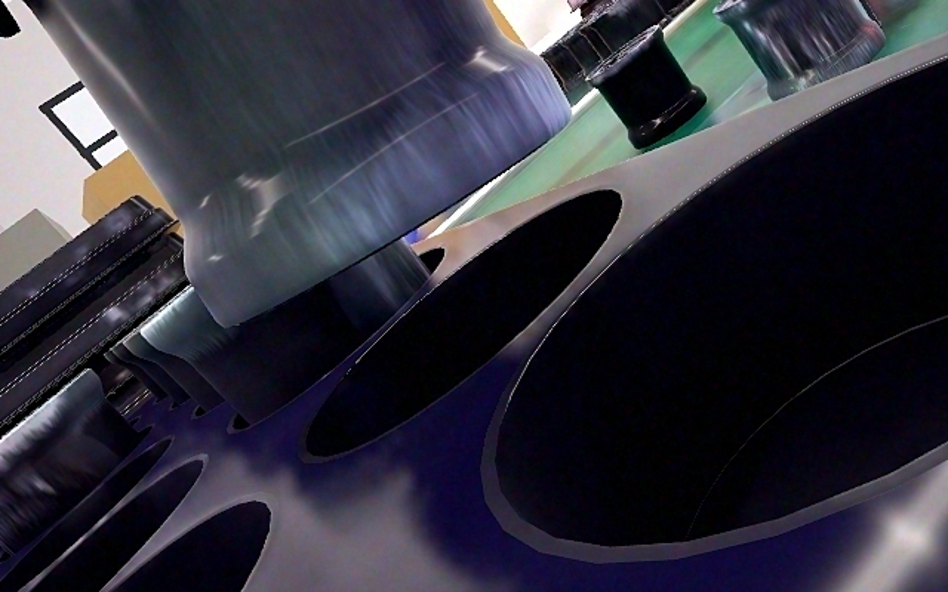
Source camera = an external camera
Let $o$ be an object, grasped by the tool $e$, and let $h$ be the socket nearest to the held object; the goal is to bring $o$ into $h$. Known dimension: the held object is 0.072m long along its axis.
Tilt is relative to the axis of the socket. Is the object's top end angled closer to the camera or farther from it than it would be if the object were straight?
It's angled farther from the camera.
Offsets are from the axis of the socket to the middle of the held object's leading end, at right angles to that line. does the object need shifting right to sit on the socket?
no
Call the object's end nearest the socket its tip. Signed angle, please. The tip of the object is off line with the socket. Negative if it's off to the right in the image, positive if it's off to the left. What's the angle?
8°
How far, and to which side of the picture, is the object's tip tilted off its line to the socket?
8° to the left
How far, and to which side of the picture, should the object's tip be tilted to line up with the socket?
8° to the right
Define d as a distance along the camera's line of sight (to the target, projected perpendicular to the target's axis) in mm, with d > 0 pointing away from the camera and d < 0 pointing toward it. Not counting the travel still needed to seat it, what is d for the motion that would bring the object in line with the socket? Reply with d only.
3.3
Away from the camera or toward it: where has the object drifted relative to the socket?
Toward it
